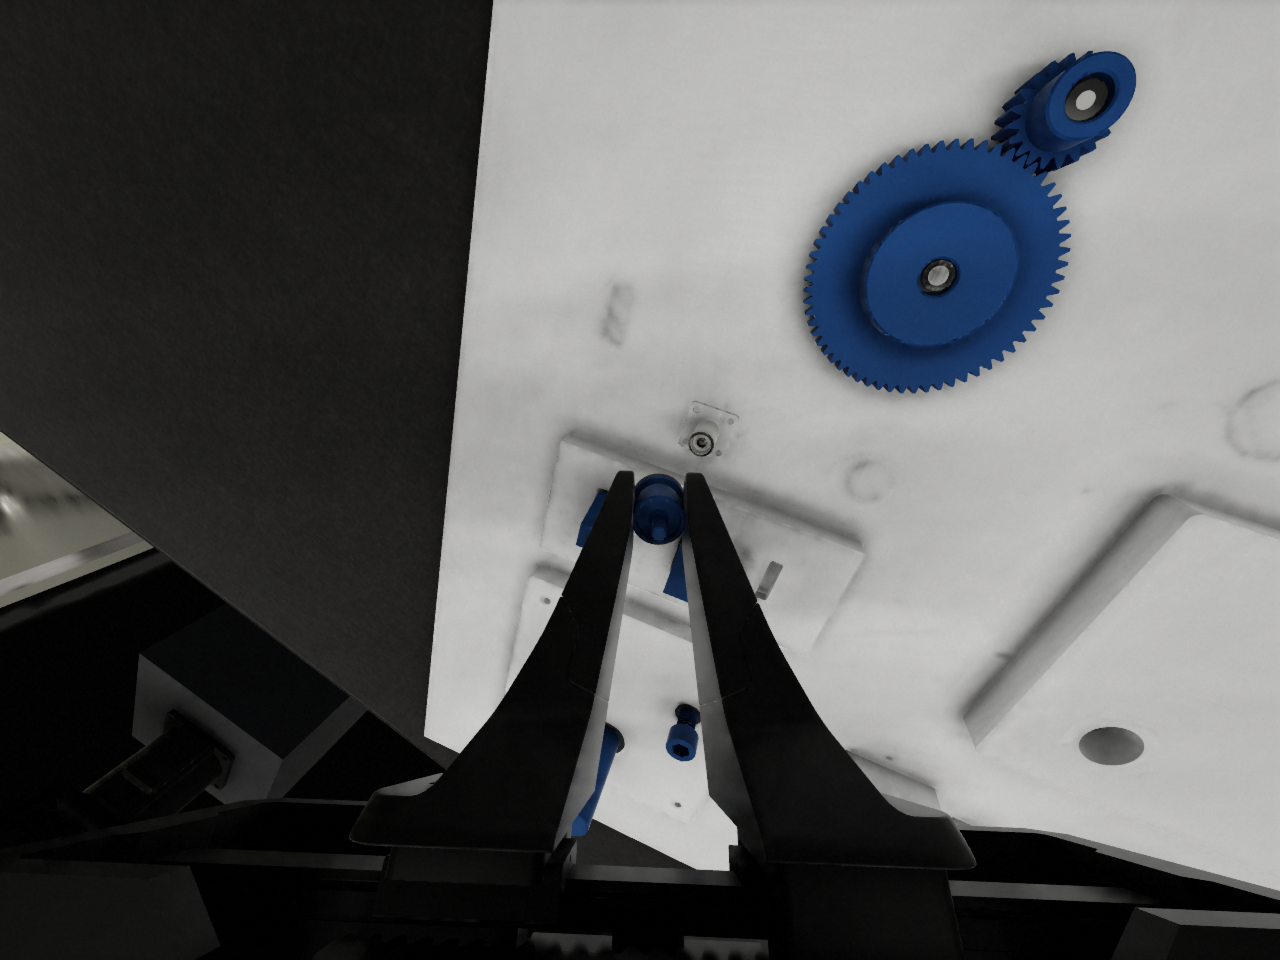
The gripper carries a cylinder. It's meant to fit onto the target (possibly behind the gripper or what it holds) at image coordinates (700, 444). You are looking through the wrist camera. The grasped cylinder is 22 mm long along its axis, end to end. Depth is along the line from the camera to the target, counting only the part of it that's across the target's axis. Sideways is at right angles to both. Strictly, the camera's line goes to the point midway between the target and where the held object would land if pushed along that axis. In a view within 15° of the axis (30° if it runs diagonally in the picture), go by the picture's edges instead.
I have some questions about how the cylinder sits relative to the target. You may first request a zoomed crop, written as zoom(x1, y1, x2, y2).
zoom(590, 390, 770, 570)
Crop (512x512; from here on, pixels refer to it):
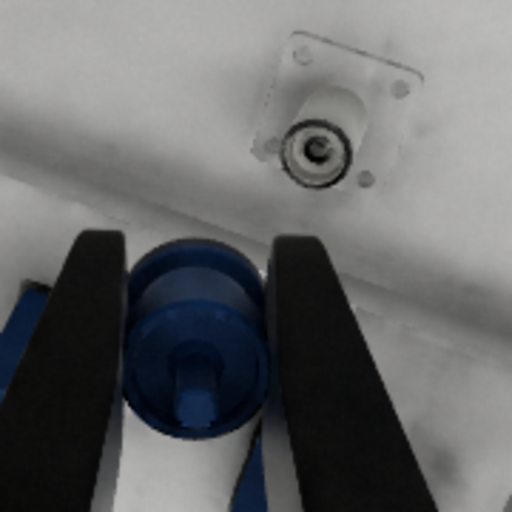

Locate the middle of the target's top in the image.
(315, 155)

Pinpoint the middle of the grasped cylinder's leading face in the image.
(194, 306)

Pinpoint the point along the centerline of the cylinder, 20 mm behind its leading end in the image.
(196, 400)

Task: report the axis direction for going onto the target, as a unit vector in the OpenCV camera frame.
[0.27, -0.37, 0.89]

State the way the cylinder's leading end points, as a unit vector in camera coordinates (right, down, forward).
[0.03, -0.35, 0.94]

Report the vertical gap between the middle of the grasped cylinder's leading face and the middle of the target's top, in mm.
32.6 mm

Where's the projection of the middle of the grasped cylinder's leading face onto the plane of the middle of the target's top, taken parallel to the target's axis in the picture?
(259, 194)

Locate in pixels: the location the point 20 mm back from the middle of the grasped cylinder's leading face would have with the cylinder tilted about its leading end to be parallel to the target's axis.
(136, 404)

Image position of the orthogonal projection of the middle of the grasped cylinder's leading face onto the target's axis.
(260, 261)

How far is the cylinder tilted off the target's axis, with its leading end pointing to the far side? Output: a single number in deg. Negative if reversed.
8

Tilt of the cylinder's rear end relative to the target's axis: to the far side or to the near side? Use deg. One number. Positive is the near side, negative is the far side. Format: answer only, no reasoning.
8

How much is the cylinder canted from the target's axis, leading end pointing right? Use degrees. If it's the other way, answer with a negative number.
-12

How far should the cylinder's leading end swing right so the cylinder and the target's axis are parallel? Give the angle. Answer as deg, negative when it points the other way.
12

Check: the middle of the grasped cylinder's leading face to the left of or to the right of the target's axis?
left

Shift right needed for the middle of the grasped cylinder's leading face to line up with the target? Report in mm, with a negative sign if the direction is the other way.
3.5

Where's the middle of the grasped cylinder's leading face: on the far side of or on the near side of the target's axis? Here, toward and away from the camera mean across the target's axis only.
far side

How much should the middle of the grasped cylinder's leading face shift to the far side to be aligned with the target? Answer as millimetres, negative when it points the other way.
-7.6

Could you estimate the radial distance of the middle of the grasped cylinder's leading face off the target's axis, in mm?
8.3 mm
